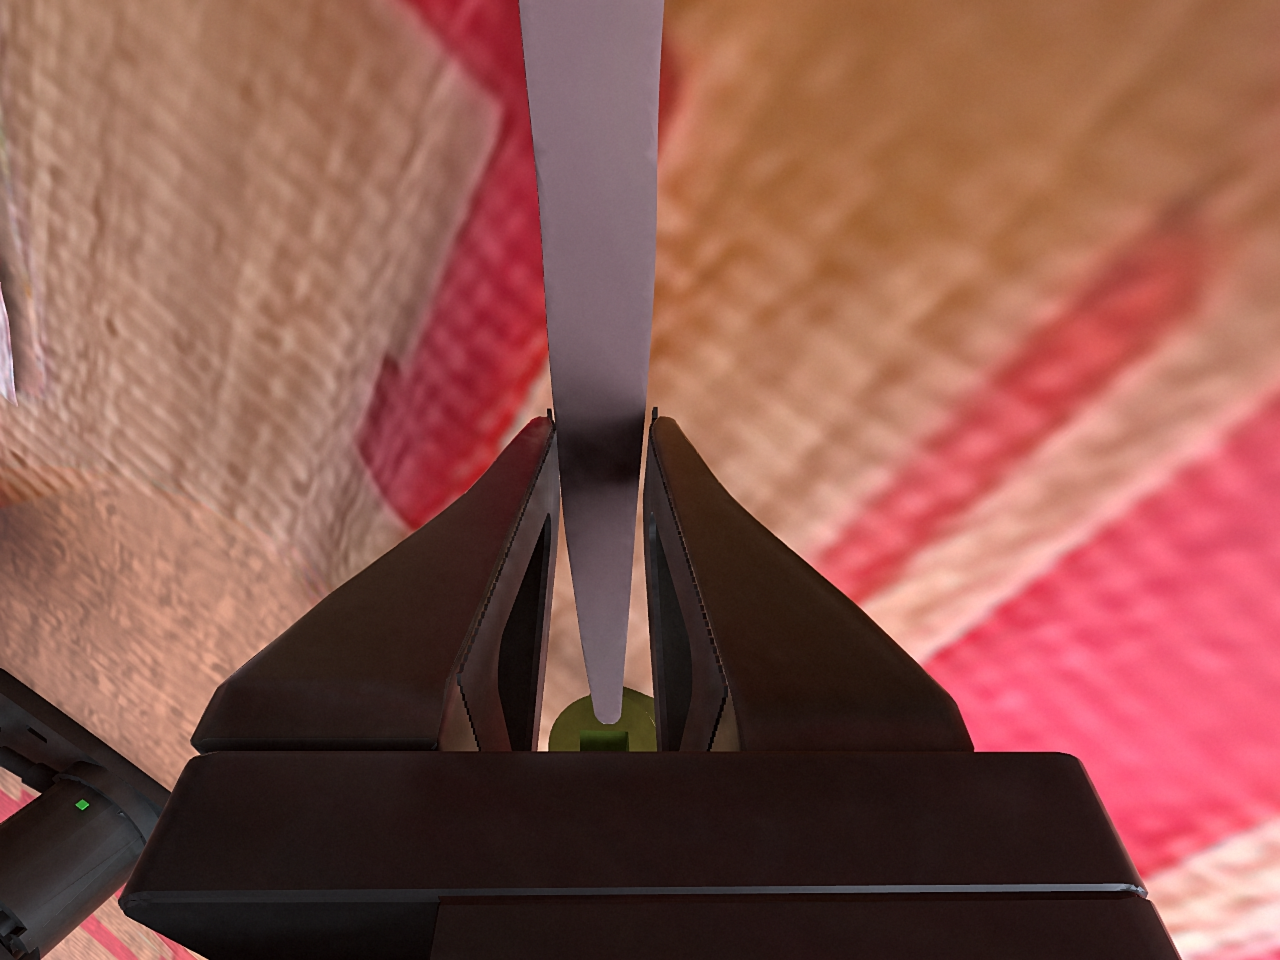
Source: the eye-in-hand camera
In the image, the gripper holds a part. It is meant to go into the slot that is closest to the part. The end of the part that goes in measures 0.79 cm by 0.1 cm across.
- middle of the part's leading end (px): [607, 723]
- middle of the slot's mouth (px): [604, 742]
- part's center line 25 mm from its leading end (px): [607, 654]
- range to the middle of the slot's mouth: 18.1 cm
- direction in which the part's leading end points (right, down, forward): [-0.02, 0.84, 0.54]
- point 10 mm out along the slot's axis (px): [606, 721]
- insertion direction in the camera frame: [-0.08, 0.76, 0.64]
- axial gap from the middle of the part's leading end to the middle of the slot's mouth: 5.9 mm
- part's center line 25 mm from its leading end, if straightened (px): [612, 666]
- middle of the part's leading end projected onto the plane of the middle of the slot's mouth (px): [606, 735]
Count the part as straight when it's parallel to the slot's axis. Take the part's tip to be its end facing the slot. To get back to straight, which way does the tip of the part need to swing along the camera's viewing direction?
Away from the camera
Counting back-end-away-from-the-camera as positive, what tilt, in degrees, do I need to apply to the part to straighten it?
-8 degrees
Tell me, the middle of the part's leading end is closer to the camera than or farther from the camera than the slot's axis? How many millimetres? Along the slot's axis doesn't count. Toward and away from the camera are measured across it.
1.9 mm farther
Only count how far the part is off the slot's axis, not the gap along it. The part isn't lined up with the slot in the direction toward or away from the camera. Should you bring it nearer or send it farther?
Nearer
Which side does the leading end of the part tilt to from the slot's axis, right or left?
right
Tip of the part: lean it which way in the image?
Left
